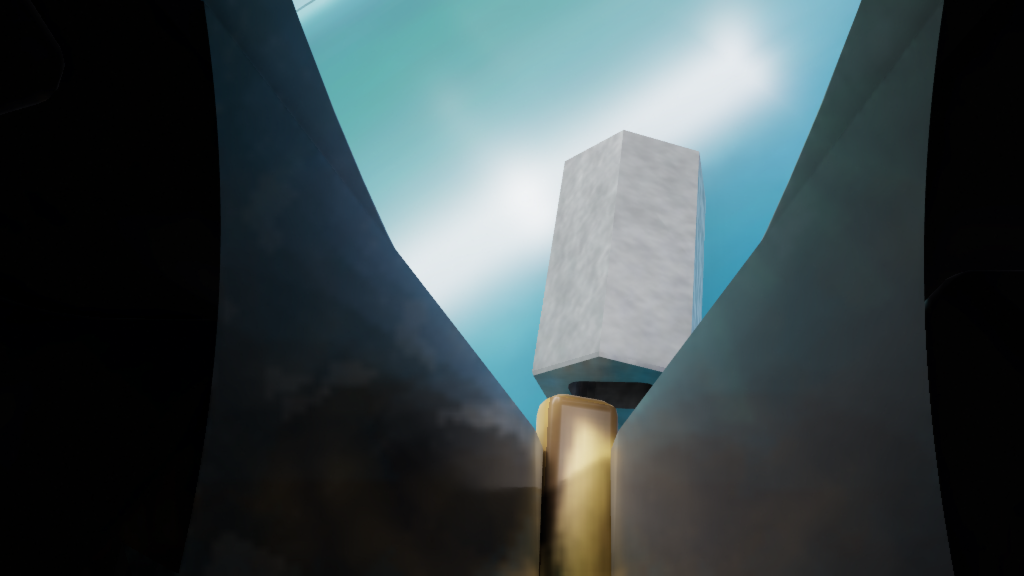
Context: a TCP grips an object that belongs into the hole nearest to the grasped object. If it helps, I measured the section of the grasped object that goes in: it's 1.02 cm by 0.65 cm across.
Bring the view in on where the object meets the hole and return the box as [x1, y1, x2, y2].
[340, 186, 730, 576]
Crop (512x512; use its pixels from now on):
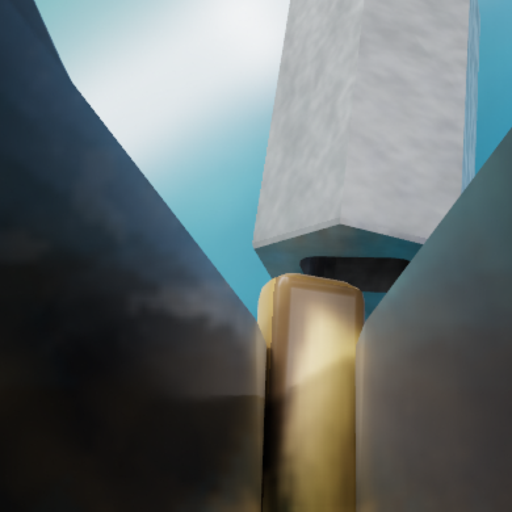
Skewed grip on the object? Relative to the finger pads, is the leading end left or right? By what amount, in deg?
right, 1 deg
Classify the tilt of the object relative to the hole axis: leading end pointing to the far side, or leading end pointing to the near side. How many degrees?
near side, 3 deg
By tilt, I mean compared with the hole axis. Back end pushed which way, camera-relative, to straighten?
Toward the camera.
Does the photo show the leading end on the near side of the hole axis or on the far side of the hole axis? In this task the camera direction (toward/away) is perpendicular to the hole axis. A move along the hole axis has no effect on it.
near side
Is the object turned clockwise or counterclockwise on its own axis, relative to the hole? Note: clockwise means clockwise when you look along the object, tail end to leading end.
clockwise
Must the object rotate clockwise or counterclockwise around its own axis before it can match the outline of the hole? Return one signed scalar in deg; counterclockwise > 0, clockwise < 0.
+35
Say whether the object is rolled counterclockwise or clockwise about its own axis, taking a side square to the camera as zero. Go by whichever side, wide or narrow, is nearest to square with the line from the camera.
clockwise
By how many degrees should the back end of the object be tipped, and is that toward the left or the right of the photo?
5°, toward the left.
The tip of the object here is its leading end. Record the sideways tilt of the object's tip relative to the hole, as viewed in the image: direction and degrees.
Left, 5°
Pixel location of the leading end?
(311, 283)
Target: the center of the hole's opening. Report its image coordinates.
(362, 275)
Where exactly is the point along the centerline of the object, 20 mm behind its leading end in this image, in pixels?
(305, 488)
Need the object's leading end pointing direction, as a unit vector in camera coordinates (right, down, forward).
[0.07, -0.88, 0.46]
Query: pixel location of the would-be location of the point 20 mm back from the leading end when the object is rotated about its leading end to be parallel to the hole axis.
(287, 484)
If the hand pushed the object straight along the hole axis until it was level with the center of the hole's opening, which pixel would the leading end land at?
(315, 254)
